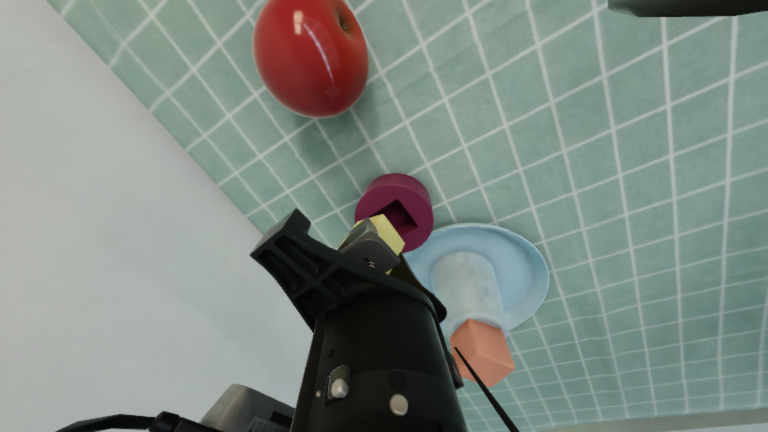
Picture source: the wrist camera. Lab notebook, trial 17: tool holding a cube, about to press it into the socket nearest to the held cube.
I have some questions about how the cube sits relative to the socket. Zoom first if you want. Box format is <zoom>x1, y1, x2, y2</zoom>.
<zoom>340, 170, 450, 280</zoom>
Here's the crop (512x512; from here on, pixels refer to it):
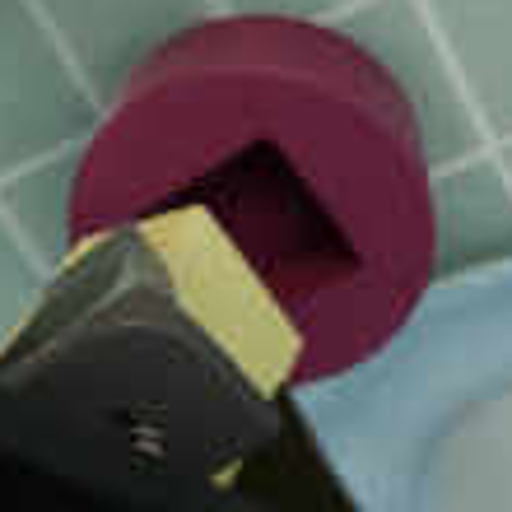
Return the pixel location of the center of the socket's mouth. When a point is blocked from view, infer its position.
(248, 242)
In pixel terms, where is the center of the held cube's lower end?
(189, 291)
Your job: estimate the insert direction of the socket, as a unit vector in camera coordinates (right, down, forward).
[0.12, -0.47, 0.88]
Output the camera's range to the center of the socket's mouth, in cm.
23.3 cm
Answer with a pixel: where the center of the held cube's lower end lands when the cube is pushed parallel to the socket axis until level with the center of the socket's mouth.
(208, 214)
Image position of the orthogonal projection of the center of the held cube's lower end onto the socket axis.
(234, 322)
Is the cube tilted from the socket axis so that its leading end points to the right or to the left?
Right
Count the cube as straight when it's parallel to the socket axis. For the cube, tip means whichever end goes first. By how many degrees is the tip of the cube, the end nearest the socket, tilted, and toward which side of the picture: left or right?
17° to the right
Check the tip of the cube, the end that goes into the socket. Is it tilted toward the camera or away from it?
Toward the camera
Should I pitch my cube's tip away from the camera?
Yes.
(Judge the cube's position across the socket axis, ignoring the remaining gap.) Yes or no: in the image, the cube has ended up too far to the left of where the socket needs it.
Yes
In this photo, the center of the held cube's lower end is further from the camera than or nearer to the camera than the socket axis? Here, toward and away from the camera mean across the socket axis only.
Nearer
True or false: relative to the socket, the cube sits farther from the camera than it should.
False
